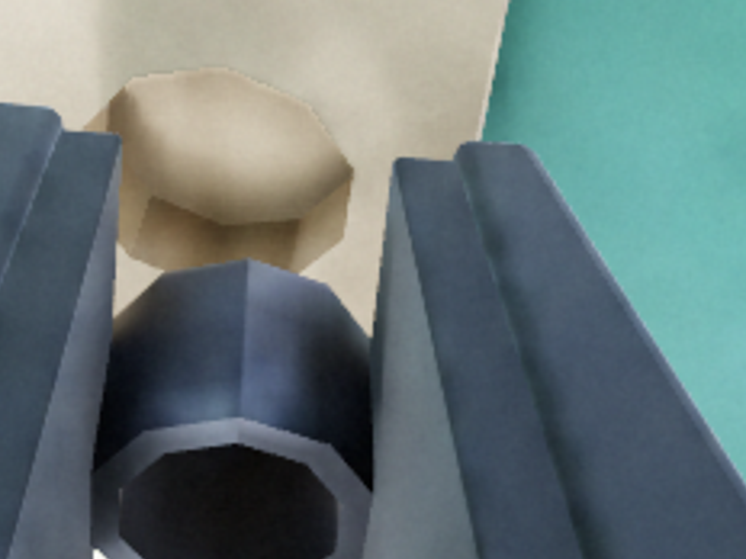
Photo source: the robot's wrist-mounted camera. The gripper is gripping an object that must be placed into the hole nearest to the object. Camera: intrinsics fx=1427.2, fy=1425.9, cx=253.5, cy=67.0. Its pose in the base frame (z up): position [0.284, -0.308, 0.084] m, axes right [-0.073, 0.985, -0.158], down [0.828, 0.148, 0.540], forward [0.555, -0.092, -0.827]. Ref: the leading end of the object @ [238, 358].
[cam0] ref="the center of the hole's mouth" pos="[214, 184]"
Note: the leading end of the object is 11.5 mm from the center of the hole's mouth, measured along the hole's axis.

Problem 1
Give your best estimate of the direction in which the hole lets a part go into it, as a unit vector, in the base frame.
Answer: [0.00, 0.00, -1.00]
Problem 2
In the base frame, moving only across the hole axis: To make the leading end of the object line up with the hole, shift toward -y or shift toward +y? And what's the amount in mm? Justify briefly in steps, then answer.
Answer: Move to the right ≈ -3.9 mm, along [0.13, 0.99, 0.00]
Move further from the camera ≈ -2.0 mm, along [0.99, -0.13, 0.00]
y: -3.9 × 0.99 + -2.0 × -0.13 = -3.6 mm
=> -y, 3.6 mm
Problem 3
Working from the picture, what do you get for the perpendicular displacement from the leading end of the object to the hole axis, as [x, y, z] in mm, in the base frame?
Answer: [-2.5, -3.6, 0.0]
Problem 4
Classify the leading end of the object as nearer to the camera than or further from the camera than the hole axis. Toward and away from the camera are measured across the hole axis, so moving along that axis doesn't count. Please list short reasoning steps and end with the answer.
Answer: Leading end at [238, 358], hole at [214, 184]
Gap along the axis ≈ 11.5 mm
Pushed straight in, it lands at [270, 225]
Its miss has a component of 25.2 px further from the camera
Scale that way ≈ 12.71 px/mm
Offset = 25.2 / 12.71 = 2.0 mm
=> Further
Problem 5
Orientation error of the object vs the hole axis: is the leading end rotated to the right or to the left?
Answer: Left
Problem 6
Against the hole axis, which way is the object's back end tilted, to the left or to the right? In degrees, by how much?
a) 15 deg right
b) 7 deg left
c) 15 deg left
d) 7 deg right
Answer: d
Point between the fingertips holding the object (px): [241, 337]
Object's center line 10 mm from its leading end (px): [229, 508]
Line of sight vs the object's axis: 46 deg
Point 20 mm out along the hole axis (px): [139, 432]
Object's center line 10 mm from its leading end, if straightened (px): [204, 503]
